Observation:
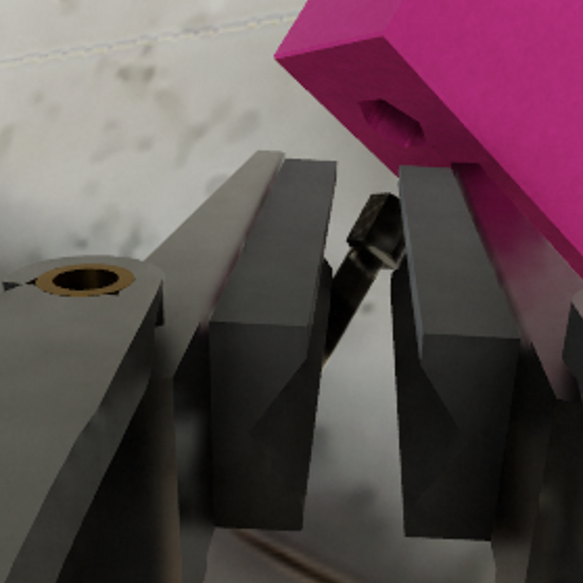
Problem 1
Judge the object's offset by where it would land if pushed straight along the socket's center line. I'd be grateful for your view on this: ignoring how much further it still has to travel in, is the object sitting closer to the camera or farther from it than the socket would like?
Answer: closer
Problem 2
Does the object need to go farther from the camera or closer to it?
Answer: Farther from the camera, by 1.9 mm.
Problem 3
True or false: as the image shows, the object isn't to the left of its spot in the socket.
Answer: True
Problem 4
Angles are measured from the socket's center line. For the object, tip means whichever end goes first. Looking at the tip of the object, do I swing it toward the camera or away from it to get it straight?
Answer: Toward
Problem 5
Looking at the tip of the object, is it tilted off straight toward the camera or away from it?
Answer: Away
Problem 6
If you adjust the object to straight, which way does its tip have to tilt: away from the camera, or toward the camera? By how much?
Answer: Toward the camera, 3.3 degrees
